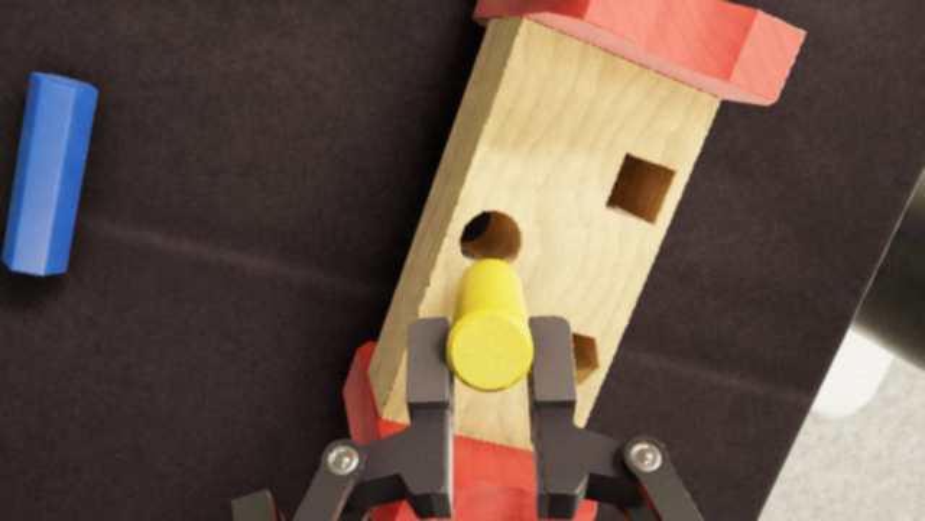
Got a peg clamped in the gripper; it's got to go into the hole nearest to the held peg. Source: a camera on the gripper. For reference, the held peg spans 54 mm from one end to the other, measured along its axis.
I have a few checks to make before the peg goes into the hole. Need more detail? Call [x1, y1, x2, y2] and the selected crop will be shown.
[380, 170, 630, 420]
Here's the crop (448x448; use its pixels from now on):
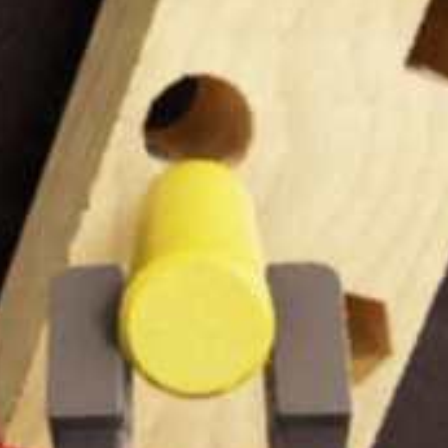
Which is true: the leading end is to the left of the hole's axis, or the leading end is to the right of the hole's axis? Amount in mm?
2.0 mm left
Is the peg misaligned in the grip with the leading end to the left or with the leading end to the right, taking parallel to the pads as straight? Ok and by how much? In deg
0.1 degrees left
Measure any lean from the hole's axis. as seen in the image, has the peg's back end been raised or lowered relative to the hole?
it's been raised.
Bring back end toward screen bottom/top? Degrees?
Toward screen bottom, 6.8°
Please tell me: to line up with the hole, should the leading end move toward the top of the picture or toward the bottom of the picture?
up
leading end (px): [196, 213]
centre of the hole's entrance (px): [198, 130]
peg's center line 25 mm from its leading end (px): [196, 257]
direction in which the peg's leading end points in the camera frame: [0.04, -0.17, 0.98]
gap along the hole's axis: 6.5 mm
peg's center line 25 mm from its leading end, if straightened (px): [250, 278]
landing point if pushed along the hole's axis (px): [184, 199]
